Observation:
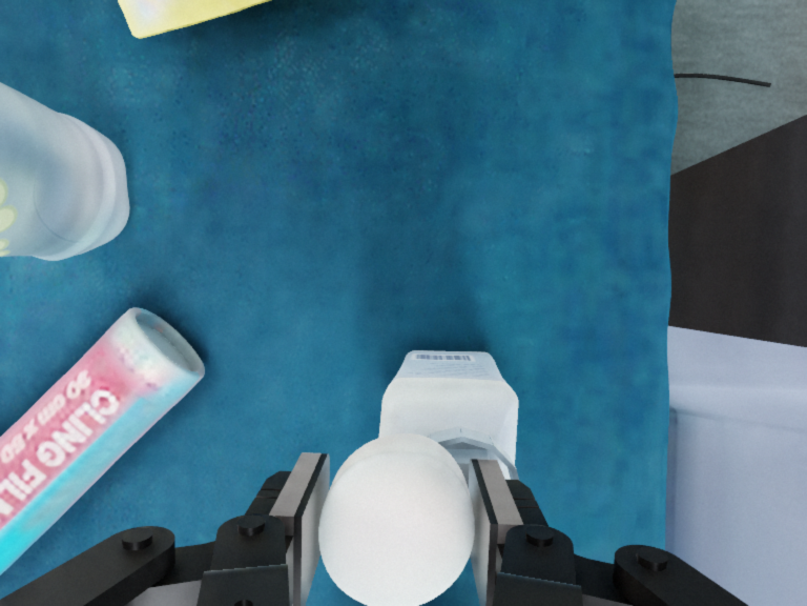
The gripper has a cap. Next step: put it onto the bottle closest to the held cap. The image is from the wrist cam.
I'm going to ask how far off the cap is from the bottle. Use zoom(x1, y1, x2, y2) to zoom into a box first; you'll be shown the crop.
zoom(170, 216, 560, 606)
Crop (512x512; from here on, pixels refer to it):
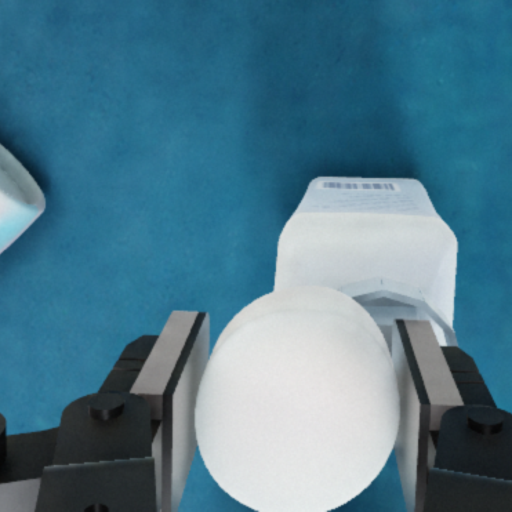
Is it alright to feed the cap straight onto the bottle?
No. Shift the cap 15.7 mm right and 1.2 mm to the far side. Then guide it straight on.
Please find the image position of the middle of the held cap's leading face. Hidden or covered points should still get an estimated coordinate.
(299, 380)
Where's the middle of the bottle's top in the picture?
(381, 372)
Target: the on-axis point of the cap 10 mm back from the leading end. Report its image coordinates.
(298, 400)
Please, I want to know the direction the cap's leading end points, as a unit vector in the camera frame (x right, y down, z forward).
[0.02, -0.01, 1.00]
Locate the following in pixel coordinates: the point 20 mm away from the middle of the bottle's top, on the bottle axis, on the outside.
(389, 414)
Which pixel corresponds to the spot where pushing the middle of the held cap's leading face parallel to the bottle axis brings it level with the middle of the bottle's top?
(301, 368)
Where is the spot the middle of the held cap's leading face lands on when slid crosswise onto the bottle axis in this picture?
(383, 383)
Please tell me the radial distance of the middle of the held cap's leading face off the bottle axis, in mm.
15.8 mm
